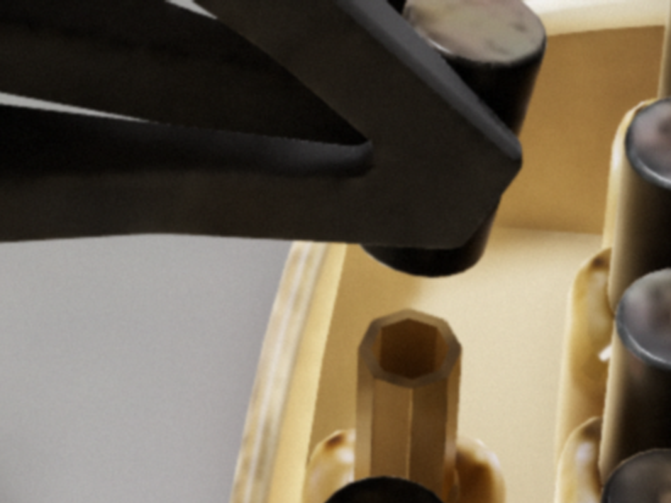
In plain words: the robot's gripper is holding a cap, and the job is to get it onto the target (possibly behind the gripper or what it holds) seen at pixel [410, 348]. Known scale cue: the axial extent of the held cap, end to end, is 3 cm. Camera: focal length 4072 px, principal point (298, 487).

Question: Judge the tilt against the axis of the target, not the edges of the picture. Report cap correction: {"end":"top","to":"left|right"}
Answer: {"end":"top","to":"left"}
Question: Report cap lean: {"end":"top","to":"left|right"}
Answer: {"end":"top","to":"right"}
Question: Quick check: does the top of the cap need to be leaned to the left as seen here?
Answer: Yes.
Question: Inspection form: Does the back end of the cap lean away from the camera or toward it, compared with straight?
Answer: The back end leans 12° away from the camera.
